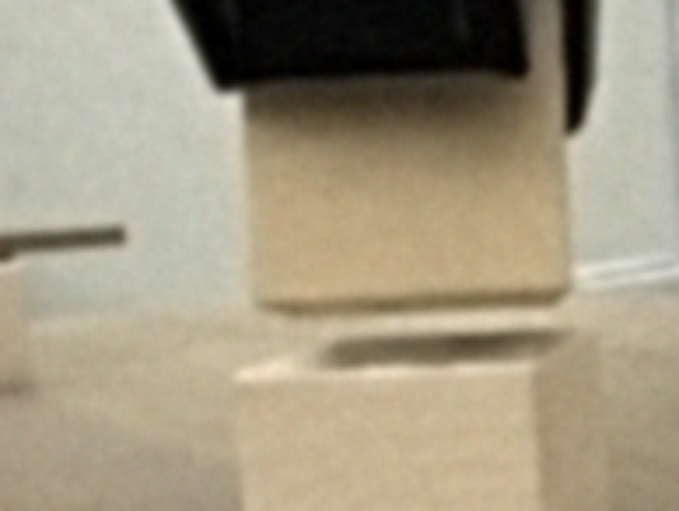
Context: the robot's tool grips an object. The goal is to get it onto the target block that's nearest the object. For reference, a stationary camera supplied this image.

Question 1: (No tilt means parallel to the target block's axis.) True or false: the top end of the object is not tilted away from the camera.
False

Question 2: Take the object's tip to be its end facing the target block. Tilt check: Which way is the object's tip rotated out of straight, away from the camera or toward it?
The tip is rotated 7° toward the camera.

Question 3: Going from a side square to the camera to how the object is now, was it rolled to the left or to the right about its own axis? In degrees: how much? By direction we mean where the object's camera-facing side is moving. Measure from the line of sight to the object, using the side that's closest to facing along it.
Left, 3 degrees

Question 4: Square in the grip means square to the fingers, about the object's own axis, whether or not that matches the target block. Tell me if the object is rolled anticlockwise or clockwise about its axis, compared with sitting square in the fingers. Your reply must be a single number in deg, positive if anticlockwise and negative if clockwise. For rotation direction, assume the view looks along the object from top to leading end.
12

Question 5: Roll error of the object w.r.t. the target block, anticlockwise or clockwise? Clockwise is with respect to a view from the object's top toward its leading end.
Anticlockwise

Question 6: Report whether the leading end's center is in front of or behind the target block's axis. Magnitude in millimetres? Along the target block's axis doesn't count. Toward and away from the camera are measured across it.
Unclear from this view: probably between 3.0 mm in front and 11.0 mm behind. I'd look again from closer, or from another side.

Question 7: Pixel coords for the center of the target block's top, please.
[427, 348]

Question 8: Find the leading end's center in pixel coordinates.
[421, 307]

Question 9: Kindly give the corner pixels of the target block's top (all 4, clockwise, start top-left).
[227, 375], [342, 336], [599, 325], [534, 362]

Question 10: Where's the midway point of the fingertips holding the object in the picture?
[425, 117]

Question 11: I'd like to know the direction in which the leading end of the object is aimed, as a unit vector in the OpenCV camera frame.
[0.05, 1.00, -0.02]

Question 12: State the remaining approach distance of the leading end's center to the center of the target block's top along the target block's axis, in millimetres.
4.0 mm

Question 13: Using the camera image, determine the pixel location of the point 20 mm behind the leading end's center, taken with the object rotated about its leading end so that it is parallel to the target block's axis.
[404, 98]

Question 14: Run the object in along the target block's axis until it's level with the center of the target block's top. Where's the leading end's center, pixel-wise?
[424, 348]

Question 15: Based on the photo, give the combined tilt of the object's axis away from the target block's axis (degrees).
8 degrees
